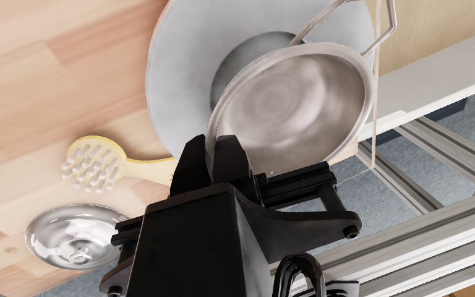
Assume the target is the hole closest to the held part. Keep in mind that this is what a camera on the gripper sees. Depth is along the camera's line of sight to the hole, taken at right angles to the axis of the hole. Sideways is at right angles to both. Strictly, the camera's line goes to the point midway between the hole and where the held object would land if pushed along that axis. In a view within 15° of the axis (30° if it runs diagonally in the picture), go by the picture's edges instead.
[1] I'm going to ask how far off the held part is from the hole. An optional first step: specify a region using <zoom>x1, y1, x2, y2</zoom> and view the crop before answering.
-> <zoom>160, 0, 370, 210</zoom>
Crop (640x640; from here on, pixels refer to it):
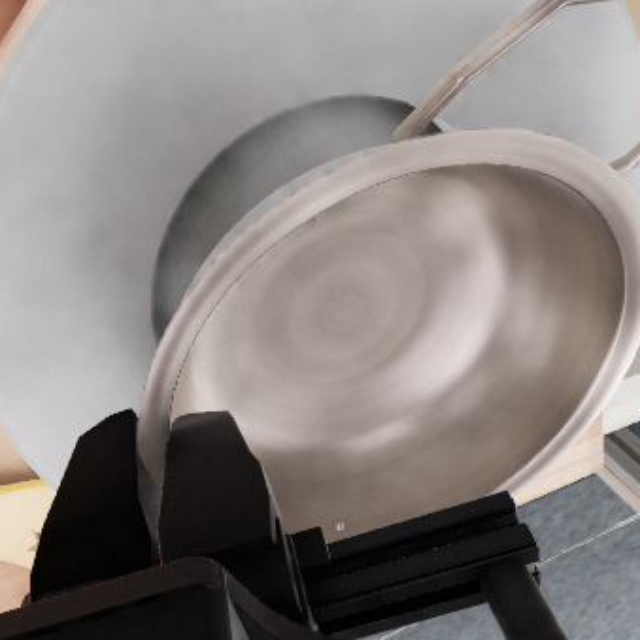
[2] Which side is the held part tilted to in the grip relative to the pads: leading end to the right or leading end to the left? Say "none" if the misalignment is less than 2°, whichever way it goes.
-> left
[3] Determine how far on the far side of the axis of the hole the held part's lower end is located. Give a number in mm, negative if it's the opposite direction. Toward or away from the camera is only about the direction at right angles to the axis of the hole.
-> 0
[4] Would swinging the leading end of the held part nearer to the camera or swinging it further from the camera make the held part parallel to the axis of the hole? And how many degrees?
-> further, 8°
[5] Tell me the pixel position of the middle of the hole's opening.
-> (333, 296)
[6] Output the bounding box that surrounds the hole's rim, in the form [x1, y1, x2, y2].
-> [151, 95, 503, 449]
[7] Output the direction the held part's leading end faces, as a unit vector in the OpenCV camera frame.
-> [-0.27, -0.68, 0.68]
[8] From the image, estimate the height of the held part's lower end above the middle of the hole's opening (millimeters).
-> 6 mm
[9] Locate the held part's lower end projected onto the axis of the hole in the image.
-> (344, 307)
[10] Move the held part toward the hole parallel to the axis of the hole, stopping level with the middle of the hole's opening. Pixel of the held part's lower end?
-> (332, 299)
